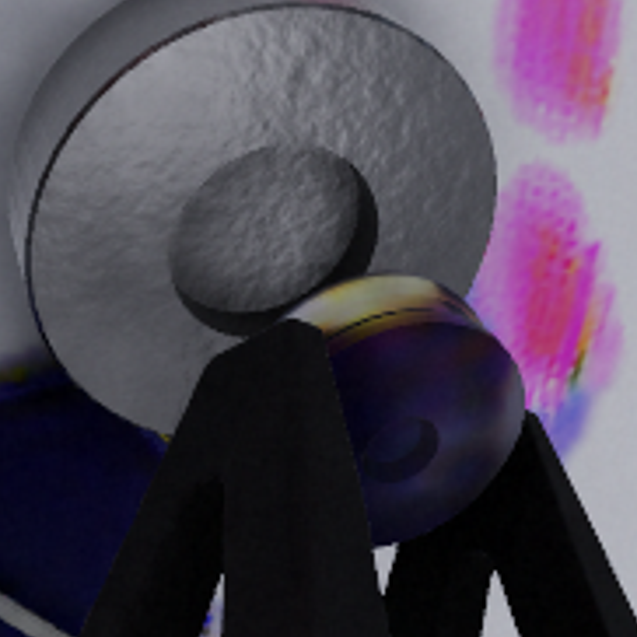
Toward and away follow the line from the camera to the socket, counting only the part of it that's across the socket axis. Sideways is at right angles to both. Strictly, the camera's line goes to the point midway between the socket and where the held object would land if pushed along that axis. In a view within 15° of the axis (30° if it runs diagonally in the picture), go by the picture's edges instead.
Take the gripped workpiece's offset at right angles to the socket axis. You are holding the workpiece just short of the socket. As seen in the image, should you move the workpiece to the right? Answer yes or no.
Yes

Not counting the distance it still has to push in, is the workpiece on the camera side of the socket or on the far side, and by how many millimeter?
On the camera side, 2.5 mm.

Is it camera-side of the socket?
Yes.
